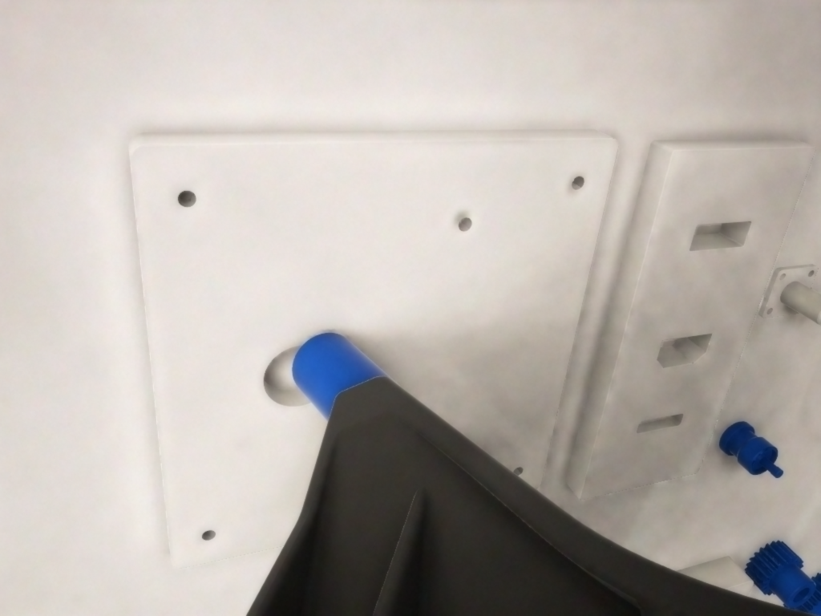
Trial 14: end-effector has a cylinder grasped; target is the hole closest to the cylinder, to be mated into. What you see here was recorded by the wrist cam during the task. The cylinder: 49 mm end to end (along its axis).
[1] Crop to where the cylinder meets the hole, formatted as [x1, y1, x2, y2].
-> [220, 230, 440, 450]
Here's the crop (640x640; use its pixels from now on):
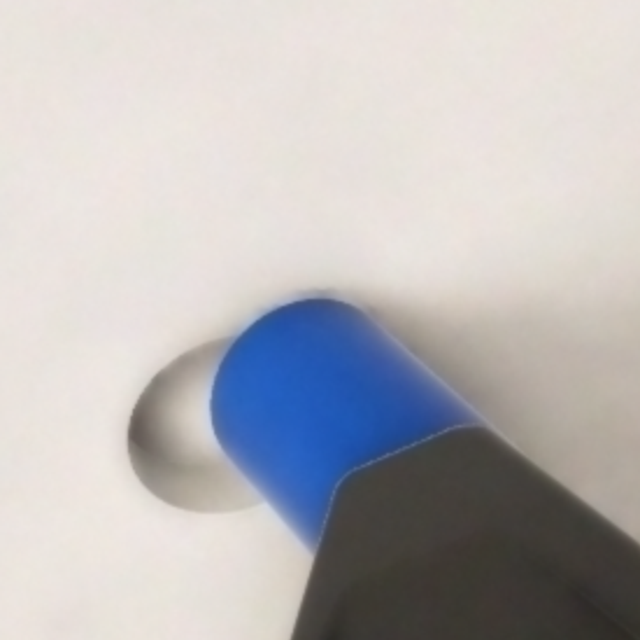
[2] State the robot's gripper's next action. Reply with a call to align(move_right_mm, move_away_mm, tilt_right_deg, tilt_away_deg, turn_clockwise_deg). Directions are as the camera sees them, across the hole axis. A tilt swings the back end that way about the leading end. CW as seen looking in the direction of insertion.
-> align(-6.2, 2.5, -10, 4, 0)
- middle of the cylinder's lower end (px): (301, 388)
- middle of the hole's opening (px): (233, 427)
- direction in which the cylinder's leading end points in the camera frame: [-0.49, -0.33, 0.81]
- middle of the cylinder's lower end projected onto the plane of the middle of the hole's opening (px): (293, 372)
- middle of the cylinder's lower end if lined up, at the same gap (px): (240, 444)
